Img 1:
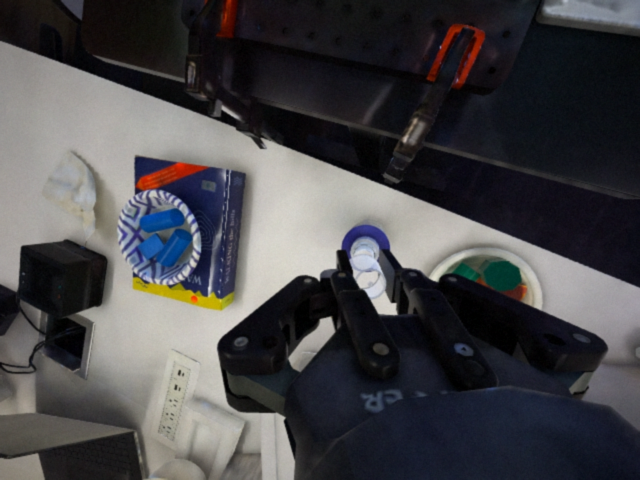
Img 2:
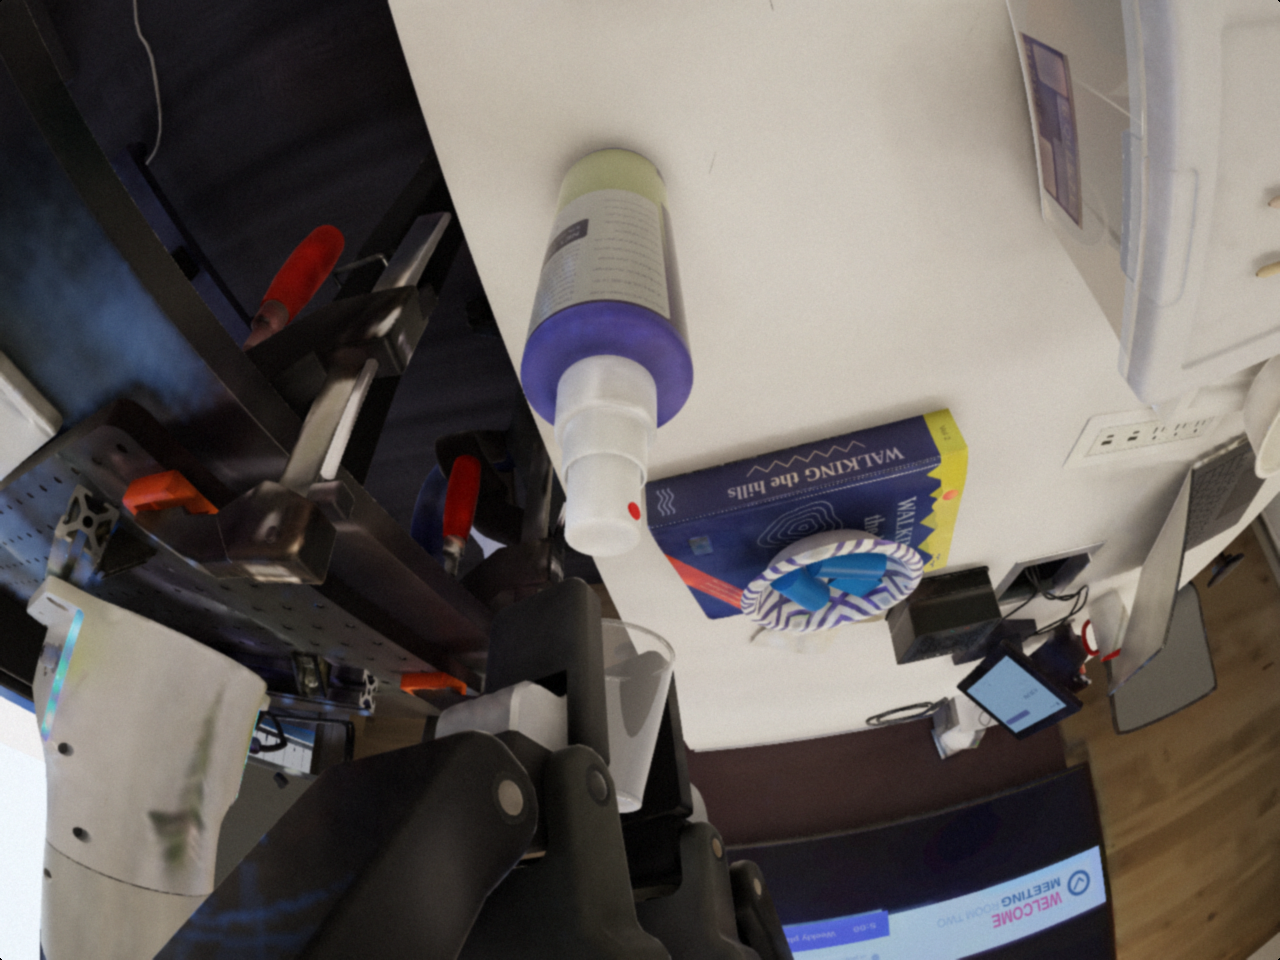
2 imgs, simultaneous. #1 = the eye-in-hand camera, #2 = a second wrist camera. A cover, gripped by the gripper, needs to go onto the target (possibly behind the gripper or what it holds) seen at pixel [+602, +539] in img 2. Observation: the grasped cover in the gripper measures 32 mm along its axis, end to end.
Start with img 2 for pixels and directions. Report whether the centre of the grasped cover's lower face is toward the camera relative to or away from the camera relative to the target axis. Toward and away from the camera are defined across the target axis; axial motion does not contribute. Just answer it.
toward
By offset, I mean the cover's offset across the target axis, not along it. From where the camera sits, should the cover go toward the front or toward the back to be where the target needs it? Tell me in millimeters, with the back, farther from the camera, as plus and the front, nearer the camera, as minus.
+1.8 mm
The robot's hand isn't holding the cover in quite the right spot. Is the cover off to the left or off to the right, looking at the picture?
It's off to the right.
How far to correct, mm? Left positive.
2.1 mm
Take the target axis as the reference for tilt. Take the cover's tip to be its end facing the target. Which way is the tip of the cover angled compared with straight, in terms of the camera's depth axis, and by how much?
Away from the camera, 8°
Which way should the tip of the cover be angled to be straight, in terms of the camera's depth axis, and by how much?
Toward the camera, 8°
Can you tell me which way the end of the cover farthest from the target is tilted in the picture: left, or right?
Left
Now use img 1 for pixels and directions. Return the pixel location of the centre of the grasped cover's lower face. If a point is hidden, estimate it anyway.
(362, 271)
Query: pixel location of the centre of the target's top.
(363, 259)
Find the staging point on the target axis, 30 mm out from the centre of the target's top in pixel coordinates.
(361, 268)
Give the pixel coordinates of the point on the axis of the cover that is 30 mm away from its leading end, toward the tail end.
(369, 283)
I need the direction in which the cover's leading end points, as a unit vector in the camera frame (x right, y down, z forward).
[0.02, -0.10, 0.99]
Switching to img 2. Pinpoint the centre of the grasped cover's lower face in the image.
(611, 650)
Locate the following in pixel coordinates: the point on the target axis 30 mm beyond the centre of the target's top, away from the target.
(601, 665)
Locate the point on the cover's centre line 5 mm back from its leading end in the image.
(608, 672)
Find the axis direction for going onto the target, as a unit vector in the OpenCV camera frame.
[-0.02, -0.80, 0.60]
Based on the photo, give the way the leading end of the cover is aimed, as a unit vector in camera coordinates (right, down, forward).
[0.11, -0.70, 0.71]
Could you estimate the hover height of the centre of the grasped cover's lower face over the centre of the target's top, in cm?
2.74 cm
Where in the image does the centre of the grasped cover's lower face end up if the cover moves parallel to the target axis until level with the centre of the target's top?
(611, 535)
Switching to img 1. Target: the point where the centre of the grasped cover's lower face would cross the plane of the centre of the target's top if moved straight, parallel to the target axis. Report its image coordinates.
(363, 262)
